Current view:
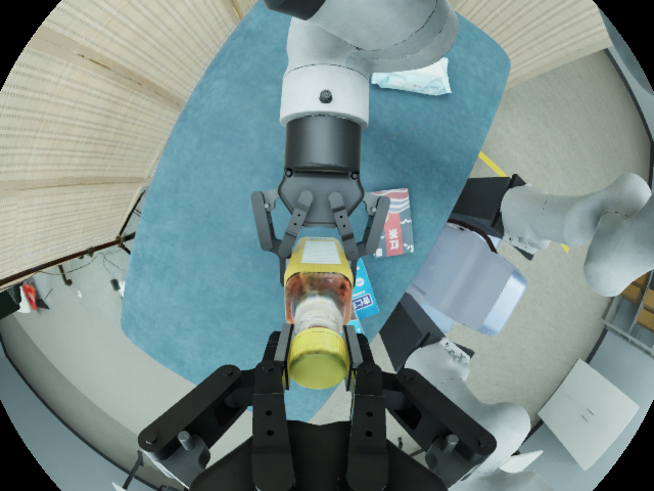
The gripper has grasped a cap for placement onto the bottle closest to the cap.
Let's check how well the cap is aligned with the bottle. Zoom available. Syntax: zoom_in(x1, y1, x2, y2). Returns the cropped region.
zoom_in(270, 290, 380, 400)
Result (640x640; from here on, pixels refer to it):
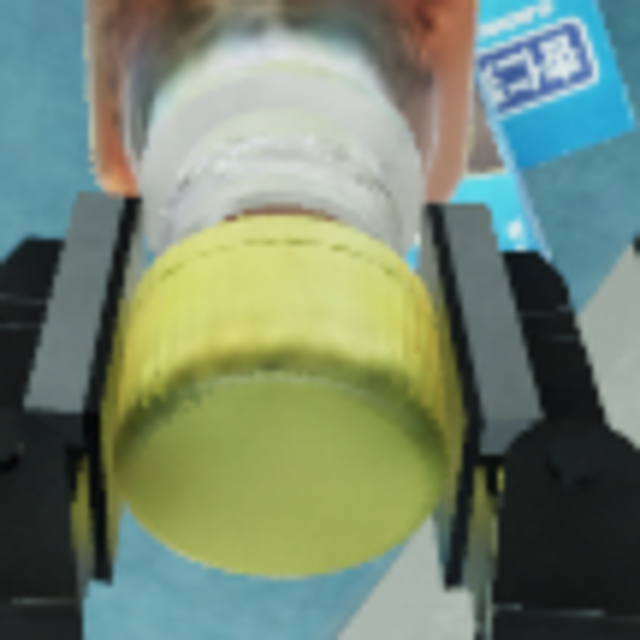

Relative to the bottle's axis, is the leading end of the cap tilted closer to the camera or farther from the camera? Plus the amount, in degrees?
closer, 8°

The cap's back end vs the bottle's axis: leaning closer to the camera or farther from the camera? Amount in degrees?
farther, 8°

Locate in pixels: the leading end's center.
(281, 328)

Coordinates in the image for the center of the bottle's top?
(281, 292)

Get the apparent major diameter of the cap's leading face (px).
307 px

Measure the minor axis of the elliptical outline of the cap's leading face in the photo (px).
219 px

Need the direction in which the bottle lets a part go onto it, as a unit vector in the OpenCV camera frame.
[-0.03, -0.21, 0.98]

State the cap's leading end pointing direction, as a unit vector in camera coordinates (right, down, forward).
[-0.03, -0.35, 0.94]

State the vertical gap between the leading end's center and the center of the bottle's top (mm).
6.5 mm

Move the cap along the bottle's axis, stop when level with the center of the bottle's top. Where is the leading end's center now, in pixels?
(281, 292)

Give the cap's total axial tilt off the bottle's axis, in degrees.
8°
